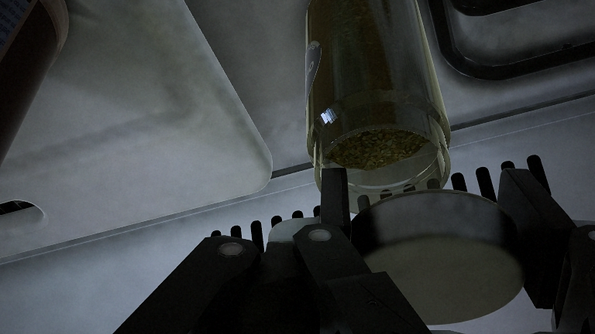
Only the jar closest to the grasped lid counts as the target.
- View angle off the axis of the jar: 47.3 degrees
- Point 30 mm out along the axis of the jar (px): (392, 258)
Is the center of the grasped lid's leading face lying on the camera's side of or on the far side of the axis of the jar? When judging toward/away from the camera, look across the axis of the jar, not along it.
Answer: Far side
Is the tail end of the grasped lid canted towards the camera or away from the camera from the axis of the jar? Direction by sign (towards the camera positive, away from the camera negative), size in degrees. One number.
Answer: -1.7
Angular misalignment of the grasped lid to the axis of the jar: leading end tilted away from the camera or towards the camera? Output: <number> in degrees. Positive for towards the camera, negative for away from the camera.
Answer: 1.7
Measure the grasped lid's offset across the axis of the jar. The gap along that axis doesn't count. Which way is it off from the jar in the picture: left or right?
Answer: Right
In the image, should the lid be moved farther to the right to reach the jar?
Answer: No
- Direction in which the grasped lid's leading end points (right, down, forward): [0.05, -0.75, 0.66]
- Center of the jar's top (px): (381, 174)
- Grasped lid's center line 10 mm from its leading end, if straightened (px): (433, 273)
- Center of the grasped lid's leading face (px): (427, 241)
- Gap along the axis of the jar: 0.024 m
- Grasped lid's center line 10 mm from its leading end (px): (431, 273)
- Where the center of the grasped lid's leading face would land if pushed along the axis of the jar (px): (416, 176)
